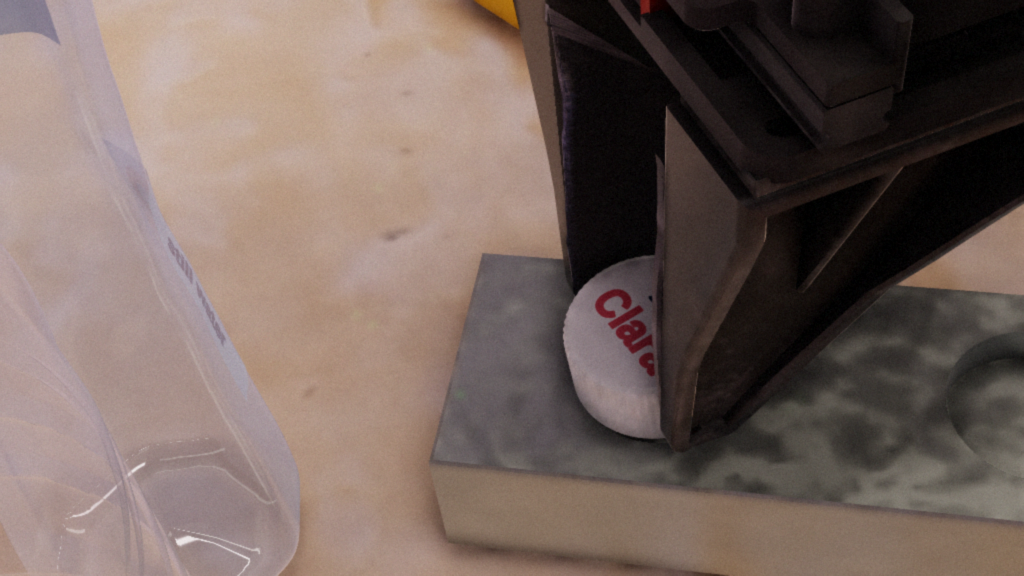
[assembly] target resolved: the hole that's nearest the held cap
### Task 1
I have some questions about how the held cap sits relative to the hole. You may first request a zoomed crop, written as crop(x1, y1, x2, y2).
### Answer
crop(530, 270, 830, 570)
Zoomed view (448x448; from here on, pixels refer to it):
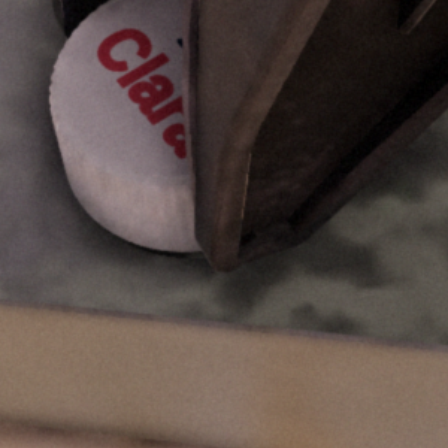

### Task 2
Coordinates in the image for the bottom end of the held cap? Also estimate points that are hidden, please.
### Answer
[191, 140]

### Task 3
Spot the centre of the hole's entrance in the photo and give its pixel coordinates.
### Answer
[195, 148]

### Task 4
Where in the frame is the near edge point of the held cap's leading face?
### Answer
[195, 251]

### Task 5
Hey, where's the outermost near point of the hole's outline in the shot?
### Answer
[199, 258]

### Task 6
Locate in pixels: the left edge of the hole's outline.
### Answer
[64, 152]

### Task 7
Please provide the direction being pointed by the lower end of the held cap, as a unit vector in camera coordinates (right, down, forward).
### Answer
[0.19, 0.60, 0.77]

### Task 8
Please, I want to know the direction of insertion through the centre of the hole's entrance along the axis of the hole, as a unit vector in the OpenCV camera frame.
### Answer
[0.09, 0.64, 0.76]

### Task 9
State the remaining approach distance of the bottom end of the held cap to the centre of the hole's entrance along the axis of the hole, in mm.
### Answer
1.8 mm

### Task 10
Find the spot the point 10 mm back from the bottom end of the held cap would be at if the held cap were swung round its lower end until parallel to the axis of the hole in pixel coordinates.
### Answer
[190, 88]

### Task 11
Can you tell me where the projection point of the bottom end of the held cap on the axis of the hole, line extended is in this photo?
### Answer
[195, 140]

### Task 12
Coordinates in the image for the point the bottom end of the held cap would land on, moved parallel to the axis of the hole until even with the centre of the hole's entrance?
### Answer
[192, 149]

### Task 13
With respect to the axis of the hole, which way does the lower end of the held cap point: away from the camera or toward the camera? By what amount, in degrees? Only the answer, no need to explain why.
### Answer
Away, 2°

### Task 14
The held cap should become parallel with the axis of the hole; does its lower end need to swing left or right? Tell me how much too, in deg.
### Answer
Left, 6°

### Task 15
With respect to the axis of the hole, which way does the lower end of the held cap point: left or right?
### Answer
Right
